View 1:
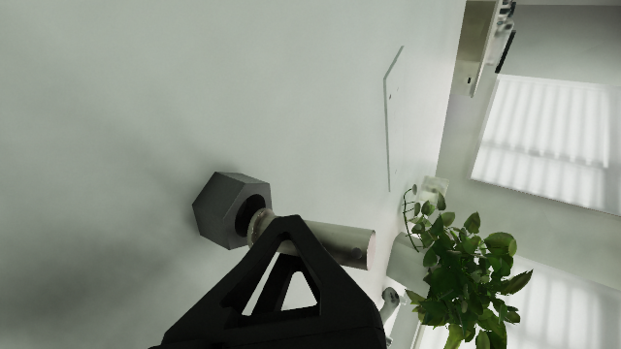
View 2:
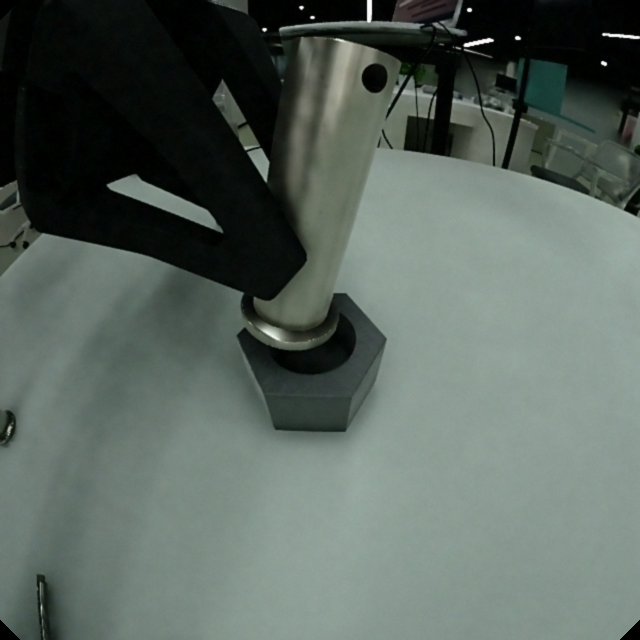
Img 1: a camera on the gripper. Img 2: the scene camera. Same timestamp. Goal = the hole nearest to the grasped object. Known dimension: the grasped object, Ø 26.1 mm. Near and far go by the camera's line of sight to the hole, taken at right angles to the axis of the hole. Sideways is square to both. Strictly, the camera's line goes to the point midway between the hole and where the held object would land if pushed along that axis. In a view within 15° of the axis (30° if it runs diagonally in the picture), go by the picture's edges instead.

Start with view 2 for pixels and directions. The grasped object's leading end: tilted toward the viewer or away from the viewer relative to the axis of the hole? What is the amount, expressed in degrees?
Toward, 2 deg
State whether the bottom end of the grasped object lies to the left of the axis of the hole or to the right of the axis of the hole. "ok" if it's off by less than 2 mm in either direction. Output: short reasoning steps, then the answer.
Leading end at (289,313), hole at (310,336)
Gap along the axis ≈ 10.3 mm
Pushed straight in, it lands at (291,338)
Its miss has a component of 19.1 px to the left
Scale that way ≈ 3.41 px/mm
Offset = 19.1 / 3.41 = 5.6 mm
=> Left
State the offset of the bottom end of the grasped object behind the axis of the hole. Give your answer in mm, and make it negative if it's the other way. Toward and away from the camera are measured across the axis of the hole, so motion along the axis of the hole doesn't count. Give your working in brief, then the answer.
View 2: leading end at (289,313), hole at (310,336)
View 1: leading end at (260,230), hole at (251,215)
Let g be the gap along the axis, d the offset away from view 2's camera, and s the offset to the right in view 2
s ≈ -5.6 mm
In view 2 it looks 6.1 mm out along the axis: 0.65 g + 0.76 d + 0.04 s = 6.1
In view 1 it looks 8.5 mm out along the axis: 0.82 g - 0.56 d + 0.04 s = 8.5
Solving: g = 10.3 mm, d = -0.5 mm
=> -0.5
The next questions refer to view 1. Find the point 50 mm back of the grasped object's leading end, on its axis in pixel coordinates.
(344,245)
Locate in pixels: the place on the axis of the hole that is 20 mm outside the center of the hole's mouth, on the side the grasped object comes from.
(278,227)
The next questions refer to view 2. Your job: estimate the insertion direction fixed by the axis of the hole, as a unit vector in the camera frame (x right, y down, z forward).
[0.00, 0.69, 0.73]
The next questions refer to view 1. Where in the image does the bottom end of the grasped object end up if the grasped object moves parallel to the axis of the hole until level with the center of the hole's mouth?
(246,224)
